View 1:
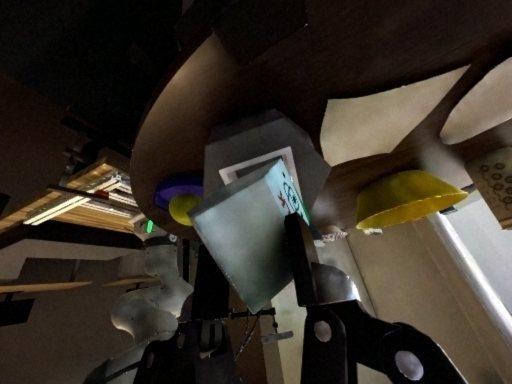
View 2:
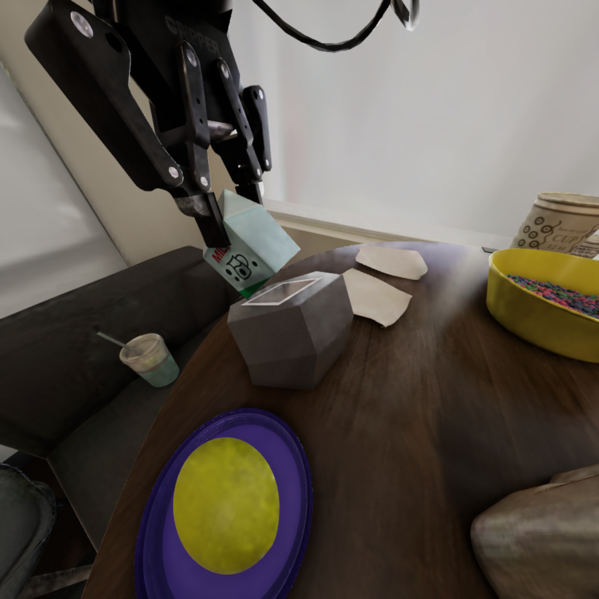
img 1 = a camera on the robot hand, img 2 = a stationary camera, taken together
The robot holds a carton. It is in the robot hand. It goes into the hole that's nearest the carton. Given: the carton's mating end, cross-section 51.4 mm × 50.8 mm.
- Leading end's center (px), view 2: x=274, y=274
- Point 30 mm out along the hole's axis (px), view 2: x=269, y=261
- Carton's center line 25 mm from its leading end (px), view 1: x=258, y=214

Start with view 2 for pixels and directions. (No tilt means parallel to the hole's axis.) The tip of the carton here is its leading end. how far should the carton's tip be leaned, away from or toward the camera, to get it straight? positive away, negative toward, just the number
+6°
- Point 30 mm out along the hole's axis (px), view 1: x=268, y=211
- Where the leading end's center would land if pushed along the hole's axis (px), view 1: x=264, y=188
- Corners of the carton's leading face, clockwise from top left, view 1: x=227, y=183, x=281, y=157, x=309, y=217, x=255, y=234
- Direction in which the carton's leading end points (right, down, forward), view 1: [0.28, -0.34, 0.90]
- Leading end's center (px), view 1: x=266, y=200
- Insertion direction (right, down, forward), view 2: [0.32, 0.90, 0.28]

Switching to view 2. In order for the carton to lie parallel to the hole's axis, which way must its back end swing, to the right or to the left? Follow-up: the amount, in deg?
24 degrees right

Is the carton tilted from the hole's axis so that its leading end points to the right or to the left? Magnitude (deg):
24 degrees right
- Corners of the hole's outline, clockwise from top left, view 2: x=246, y=303, x=282, y=283, x=316, y=279, x=279, y=302

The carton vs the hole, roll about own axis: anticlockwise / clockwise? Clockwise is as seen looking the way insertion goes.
Anticlockwise

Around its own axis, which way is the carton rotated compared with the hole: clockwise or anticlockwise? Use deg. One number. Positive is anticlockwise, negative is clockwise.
12
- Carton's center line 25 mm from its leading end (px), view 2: x=255, y=254
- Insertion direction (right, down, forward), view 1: [-0.08, -0.56, 0.83]
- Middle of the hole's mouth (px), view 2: x=281, y=291
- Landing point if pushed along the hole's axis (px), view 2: x=280, y=291

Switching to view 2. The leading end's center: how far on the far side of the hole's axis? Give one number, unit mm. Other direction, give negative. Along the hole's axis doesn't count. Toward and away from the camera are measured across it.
0.9
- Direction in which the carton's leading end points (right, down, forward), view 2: [0.68, 0.70, 0.20]
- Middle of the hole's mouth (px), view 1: x=264, y=189
